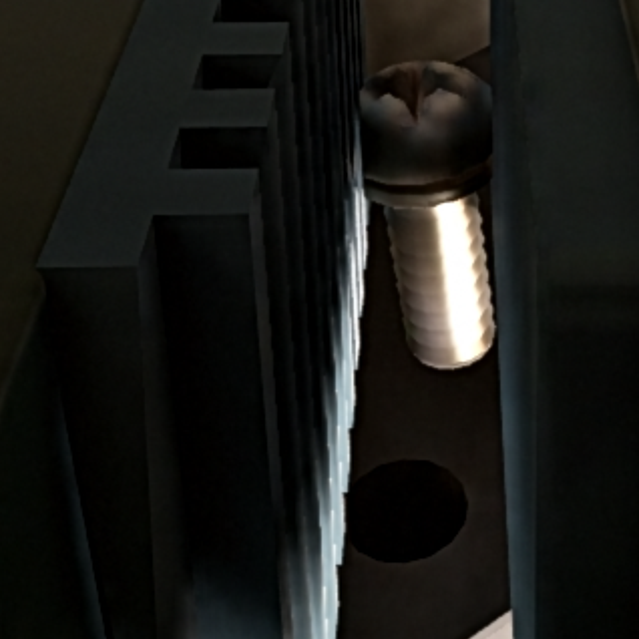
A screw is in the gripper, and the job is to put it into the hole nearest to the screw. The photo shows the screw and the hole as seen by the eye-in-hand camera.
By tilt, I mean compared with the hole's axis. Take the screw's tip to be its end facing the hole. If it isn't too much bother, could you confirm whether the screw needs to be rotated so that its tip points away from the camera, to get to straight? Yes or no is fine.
Yes
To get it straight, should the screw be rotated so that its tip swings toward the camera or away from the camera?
Away from the camera
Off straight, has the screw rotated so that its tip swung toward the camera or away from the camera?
Toward the camera
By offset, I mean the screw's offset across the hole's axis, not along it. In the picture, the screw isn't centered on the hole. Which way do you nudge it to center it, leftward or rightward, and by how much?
Leftward, 4.0 mm
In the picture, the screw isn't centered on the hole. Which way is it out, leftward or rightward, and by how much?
Rightward, 4.0 mm
